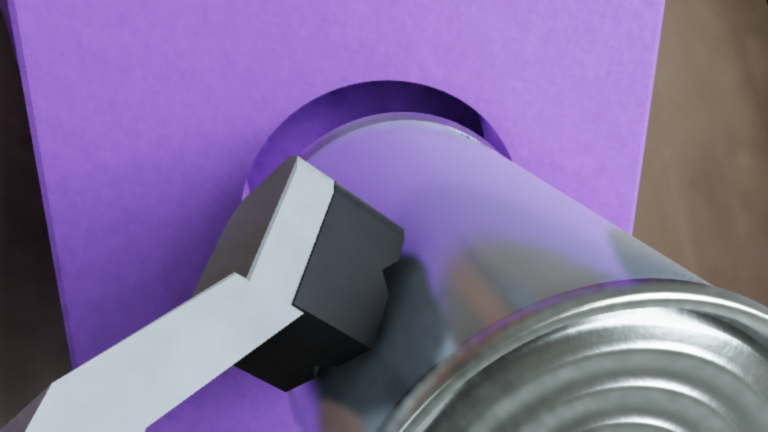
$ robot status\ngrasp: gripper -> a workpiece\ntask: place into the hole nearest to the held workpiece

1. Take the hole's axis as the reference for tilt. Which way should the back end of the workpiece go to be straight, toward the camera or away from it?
Away from the camera, by 5°.

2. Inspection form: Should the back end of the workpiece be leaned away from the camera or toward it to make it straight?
The back end should be leaned 5° away from the camera.

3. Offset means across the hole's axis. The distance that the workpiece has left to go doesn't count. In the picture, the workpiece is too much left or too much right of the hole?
Too much right

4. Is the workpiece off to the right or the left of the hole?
It's off to the right.

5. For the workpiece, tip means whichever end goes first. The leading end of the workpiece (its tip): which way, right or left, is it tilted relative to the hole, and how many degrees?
Left, 7°

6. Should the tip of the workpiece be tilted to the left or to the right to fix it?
The tip should be tilted to the right.
